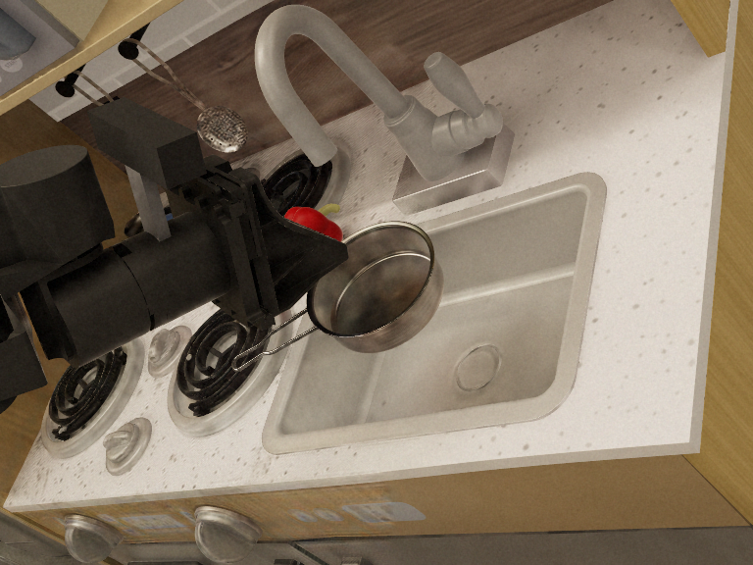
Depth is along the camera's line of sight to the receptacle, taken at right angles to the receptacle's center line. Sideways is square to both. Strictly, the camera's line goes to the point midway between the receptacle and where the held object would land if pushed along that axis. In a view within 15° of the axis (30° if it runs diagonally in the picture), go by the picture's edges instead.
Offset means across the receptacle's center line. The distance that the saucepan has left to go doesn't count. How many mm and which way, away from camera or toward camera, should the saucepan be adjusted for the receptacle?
17.4 mm toward the camera.
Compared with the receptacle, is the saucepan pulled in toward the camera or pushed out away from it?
Pushed out
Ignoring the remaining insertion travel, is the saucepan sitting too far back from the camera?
Yes.
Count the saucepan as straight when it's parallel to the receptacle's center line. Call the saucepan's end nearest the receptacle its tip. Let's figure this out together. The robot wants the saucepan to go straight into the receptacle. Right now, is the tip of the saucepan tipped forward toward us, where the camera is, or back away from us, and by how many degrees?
Back away from us, 9 degrees.
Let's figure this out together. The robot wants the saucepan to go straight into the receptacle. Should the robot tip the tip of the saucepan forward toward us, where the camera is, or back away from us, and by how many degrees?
Forward toward us, 9 degrees.
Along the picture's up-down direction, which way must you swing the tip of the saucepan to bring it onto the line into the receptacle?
Upward
